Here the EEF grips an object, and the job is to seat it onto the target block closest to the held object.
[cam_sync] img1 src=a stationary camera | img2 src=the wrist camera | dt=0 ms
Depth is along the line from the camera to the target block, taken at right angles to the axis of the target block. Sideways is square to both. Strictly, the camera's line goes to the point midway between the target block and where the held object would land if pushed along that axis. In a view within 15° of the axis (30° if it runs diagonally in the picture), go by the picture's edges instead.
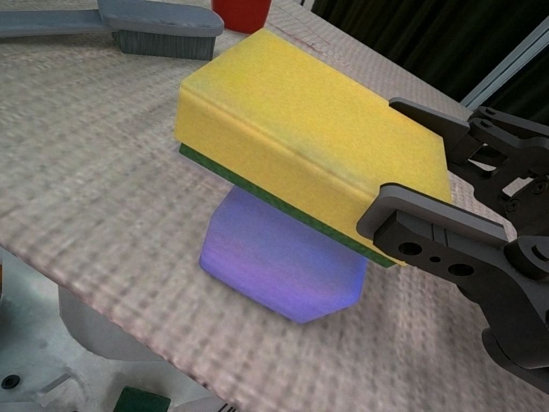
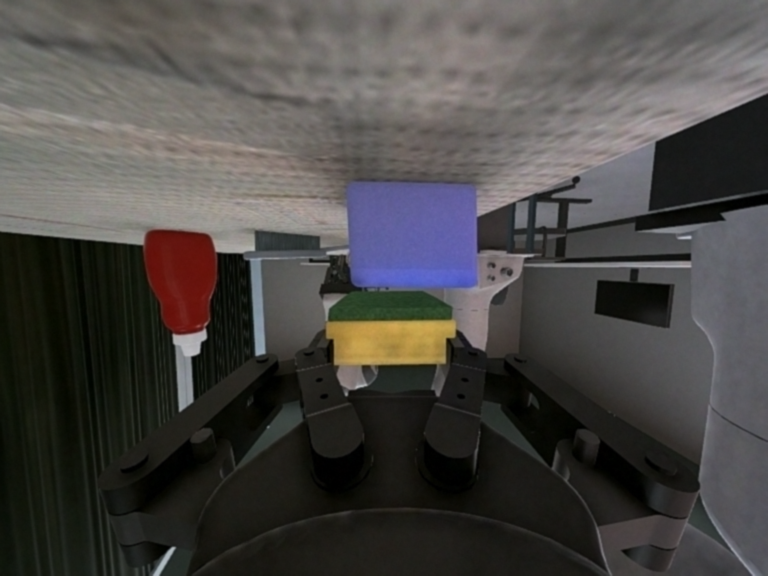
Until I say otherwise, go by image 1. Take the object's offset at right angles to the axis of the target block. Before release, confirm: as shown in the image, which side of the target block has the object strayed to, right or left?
Left

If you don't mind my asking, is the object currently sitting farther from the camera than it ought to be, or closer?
farther

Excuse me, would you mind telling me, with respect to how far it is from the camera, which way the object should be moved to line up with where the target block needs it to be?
Nearer the camera

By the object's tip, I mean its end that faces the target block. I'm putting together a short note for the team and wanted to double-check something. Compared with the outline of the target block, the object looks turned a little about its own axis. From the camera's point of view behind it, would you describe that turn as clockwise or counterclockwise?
Counterclockwise

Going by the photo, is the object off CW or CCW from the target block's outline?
It's off 2° CCW.
